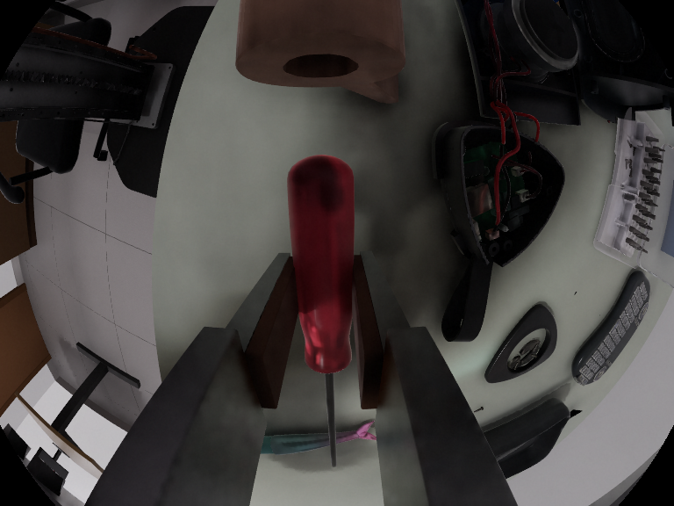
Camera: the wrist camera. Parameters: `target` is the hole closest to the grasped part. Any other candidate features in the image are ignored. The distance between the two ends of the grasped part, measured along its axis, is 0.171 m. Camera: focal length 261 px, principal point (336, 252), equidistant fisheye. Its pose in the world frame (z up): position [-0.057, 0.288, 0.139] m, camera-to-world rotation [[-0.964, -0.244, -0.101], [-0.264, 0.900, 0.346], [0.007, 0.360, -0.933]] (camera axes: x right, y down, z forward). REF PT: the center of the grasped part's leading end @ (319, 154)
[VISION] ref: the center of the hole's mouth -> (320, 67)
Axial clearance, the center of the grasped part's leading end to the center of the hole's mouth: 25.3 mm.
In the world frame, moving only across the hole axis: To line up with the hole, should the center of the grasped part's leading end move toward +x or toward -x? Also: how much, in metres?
-x, 0.0003 m

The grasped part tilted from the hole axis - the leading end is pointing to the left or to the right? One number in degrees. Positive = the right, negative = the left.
0

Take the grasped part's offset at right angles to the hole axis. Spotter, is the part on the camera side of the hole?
Yes

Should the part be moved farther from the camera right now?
Yes

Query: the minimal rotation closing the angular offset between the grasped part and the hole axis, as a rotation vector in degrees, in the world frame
[-1, 0, 0]

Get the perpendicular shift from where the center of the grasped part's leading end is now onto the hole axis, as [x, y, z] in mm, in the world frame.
[-0.3, -0.1, -2.3]

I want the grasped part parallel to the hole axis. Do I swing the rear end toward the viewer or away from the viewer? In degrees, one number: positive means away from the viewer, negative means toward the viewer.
+1

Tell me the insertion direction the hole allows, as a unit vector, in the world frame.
[0.27, -0.96, 0.00]

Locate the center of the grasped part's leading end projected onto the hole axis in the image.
(321, 154)

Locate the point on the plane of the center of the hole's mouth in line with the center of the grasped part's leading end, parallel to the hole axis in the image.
(319, 64)
